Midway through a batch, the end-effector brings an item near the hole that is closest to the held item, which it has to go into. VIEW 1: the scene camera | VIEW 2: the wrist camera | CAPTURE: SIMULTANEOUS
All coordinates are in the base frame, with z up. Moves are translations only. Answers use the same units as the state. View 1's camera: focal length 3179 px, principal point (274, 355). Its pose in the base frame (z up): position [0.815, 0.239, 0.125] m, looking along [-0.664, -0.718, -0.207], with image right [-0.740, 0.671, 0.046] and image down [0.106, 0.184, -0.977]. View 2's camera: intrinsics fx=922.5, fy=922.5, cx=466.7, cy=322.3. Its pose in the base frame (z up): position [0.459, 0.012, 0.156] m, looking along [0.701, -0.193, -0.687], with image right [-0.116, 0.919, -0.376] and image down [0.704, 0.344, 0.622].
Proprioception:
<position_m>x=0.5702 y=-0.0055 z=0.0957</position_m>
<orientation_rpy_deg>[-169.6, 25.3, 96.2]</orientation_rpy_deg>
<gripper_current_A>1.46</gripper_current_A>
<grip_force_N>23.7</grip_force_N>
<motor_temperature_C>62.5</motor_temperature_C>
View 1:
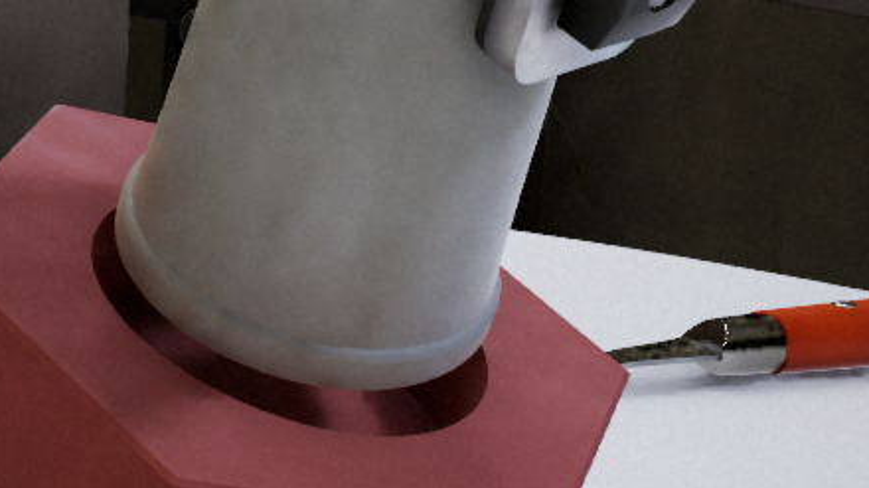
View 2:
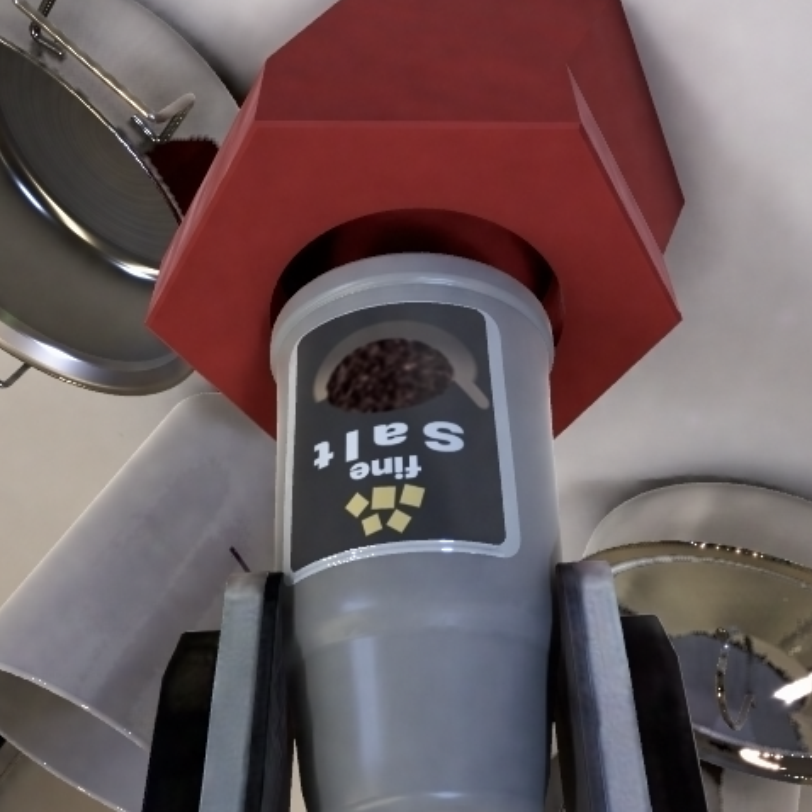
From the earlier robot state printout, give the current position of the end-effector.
x=0.5702 y=-0.0055 z=0.0957

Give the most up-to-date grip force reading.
23.7 N

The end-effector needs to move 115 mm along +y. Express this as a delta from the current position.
x=0.0000 y=0.1150 z=0.0000
